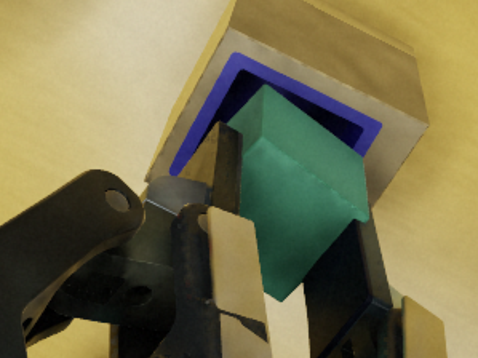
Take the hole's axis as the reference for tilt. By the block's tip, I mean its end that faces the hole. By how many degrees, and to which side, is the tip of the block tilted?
4° to the left

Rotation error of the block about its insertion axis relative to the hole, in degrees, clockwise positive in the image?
+14

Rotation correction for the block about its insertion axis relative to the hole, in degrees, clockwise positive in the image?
-14

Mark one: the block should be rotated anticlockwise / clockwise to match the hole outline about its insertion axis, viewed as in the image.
anticlockwise

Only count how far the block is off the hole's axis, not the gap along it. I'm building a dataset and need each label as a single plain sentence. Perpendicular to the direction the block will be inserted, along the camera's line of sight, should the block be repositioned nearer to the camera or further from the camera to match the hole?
It should be repositioned nearer to the camera.

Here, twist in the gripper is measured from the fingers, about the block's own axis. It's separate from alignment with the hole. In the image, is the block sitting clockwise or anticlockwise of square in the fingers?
clockwise
